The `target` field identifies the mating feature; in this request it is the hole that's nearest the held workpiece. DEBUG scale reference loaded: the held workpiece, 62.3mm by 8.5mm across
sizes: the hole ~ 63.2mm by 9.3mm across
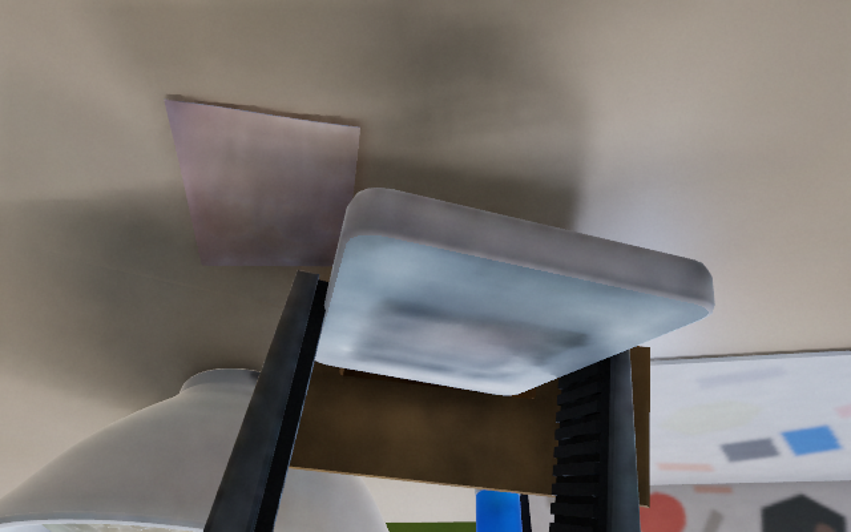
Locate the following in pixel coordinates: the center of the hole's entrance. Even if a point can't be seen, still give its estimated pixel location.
(439, 372)
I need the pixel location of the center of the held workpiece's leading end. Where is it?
(416, 367)
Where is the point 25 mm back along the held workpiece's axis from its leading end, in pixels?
(437, 348)
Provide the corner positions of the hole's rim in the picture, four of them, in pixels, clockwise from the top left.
(343, 345), (536, 370), (535, 399), (338, 375)
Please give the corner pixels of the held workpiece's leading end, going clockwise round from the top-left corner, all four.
(323, 337), (506, 371), (505, 396), (317, 364)
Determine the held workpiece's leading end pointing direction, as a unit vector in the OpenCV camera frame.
[-0.24, 0.36, 0.90]
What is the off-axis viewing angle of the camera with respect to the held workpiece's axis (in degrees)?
17
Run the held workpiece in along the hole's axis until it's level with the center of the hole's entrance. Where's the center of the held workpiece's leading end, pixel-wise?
(413, 370)
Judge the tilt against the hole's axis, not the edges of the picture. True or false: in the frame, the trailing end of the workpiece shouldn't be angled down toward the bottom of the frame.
False
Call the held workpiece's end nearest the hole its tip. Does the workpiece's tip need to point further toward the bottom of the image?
No
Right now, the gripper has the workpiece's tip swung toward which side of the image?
Left
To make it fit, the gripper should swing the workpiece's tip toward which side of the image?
Right
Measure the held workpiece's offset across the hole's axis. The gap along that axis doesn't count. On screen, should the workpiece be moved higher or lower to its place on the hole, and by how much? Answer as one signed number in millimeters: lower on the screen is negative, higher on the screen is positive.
-1 mm
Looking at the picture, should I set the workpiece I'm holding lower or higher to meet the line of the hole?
lower
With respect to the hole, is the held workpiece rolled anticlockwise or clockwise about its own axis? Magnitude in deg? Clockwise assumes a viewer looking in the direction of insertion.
2 degrees clockwise
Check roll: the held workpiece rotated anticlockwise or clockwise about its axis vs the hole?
Clockwise
